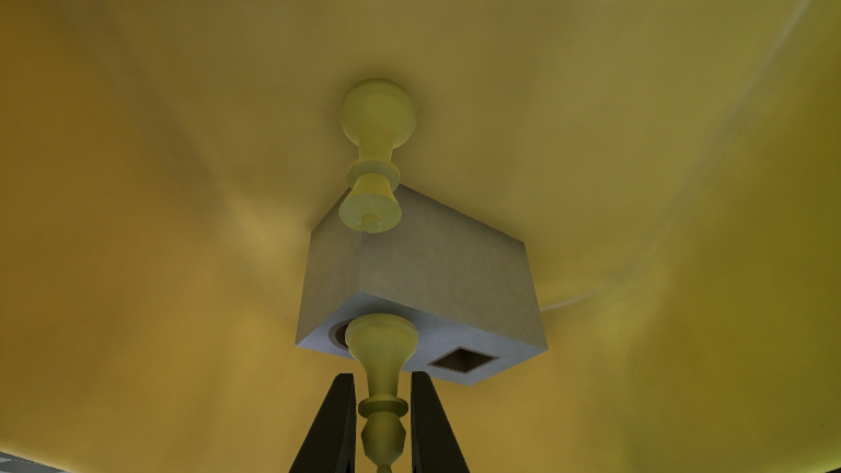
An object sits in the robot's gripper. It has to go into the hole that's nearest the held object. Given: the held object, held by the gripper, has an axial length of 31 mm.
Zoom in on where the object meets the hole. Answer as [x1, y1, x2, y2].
[280, 193, 560, 473]
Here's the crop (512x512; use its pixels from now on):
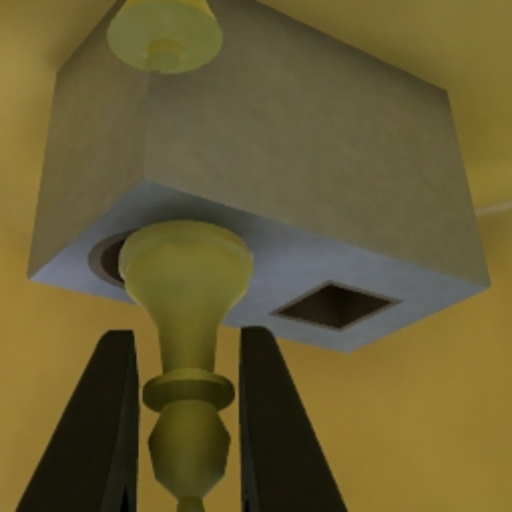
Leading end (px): (186, 256)
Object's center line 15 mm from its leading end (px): (185, 370)
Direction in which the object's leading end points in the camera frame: [-0.05, -0.71, 0.71]
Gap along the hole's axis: 2.7 mm
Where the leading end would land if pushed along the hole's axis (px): (187, 236)

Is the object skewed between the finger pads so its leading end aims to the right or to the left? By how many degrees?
0°

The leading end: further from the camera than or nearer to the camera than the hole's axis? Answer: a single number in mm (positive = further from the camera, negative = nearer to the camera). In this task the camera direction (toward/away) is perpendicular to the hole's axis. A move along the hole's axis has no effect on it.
-8.2

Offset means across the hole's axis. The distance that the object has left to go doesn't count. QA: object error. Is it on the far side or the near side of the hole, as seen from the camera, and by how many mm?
Near side, 8.2 mm

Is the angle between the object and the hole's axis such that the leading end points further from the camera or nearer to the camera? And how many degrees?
7° further

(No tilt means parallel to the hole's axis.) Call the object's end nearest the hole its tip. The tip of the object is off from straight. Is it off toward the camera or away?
away
